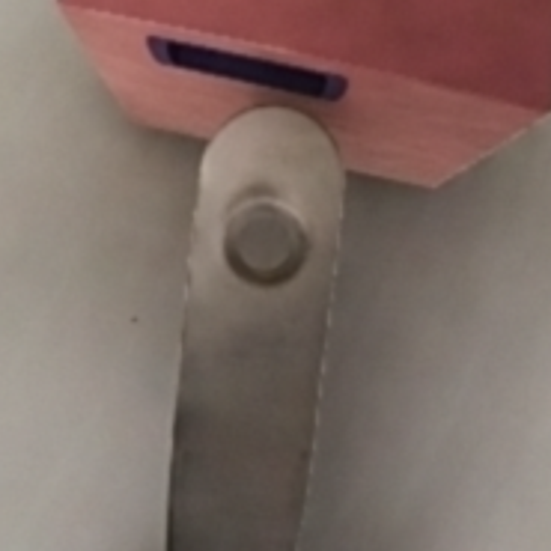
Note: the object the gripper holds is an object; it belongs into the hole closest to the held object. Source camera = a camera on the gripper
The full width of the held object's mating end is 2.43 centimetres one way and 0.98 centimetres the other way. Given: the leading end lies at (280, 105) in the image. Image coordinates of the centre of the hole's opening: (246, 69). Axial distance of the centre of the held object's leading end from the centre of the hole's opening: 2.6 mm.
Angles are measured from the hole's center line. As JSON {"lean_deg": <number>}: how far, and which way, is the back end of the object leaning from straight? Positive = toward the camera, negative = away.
{"lean_deg": -5}
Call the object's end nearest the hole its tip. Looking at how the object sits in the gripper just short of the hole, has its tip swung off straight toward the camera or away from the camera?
Its tip has swung 5° toward the camera.
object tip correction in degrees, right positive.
6
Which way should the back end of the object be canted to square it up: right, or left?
It should be canted left.
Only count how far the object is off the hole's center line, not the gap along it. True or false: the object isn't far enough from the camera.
False
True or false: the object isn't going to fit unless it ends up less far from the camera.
True
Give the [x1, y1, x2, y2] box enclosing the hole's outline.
[163, 40, 330, 96]
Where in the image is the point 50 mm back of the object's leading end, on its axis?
(248, 396)
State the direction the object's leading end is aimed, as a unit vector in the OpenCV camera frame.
[0.11, -0.99, 0.12]
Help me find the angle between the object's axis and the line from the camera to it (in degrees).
81°
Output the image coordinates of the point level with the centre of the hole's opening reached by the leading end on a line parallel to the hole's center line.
(283, 91)
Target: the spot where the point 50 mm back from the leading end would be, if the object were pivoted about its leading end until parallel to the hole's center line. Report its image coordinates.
(216, 396)
